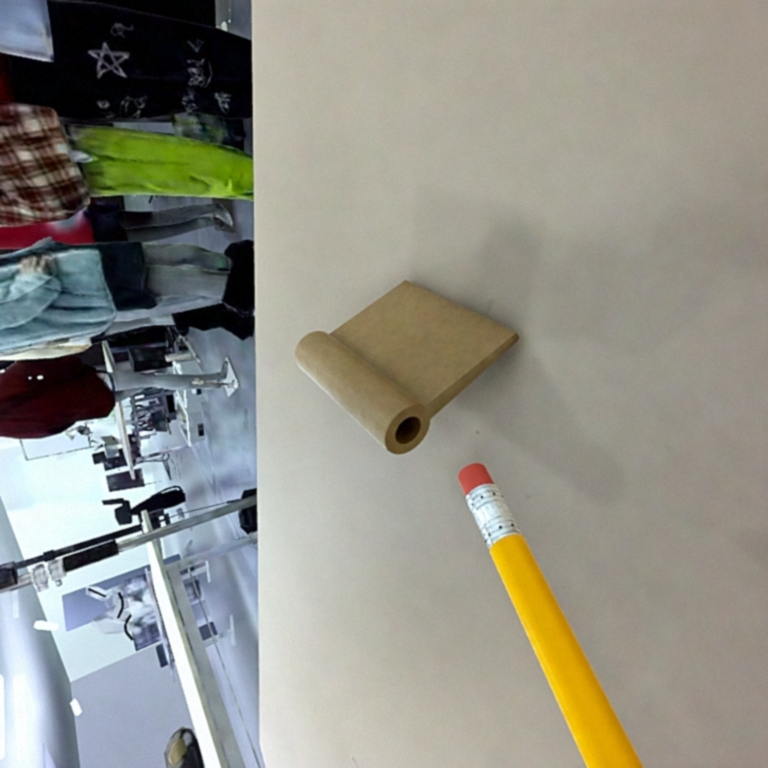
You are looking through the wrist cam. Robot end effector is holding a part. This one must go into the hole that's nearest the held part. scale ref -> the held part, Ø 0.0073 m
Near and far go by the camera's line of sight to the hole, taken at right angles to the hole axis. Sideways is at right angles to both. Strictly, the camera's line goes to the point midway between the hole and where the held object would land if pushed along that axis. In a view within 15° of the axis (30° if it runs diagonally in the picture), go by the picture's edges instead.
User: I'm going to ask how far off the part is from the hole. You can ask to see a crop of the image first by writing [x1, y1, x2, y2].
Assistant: [310, 310, 590, 590]
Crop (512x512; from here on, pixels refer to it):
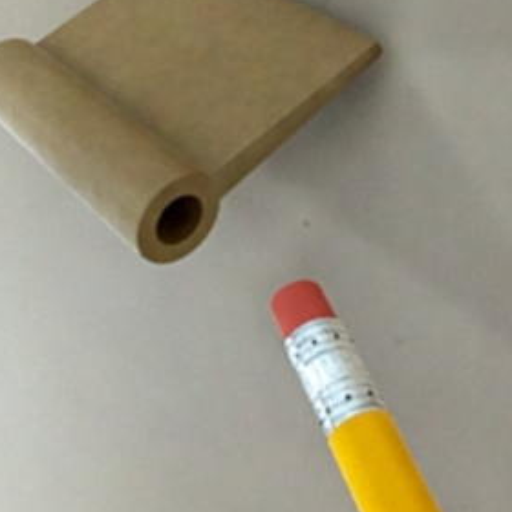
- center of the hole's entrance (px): (179, 220)
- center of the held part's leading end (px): (294, 295)
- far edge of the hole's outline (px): (193, 231)
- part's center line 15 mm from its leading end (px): (346, 401)
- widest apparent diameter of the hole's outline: 58 px
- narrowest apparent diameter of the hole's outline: 37 px
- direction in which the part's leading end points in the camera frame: [-0.25, -0.65, 0.72]
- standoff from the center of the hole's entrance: 28.7 mm
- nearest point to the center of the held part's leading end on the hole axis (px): (310, 331)
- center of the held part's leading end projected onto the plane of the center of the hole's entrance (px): (159, 184)

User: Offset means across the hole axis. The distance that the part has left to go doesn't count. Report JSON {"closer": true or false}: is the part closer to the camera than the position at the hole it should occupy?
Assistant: {"closer": true}

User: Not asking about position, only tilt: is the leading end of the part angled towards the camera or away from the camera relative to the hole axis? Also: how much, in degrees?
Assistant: 3.7° away

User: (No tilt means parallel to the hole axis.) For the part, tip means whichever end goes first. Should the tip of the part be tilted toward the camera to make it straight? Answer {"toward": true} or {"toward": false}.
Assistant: {"toward": true}

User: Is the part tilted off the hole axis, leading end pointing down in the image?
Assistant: no

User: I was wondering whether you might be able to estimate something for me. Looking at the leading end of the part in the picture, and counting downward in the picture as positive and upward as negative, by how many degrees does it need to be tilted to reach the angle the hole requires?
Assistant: +21.3°

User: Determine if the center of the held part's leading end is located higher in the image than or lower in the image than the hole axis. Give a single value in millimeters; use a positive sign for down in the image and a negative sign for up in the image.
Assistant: -2.2

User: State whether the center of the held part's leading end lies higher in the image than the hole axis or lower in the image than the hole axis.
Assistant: higher
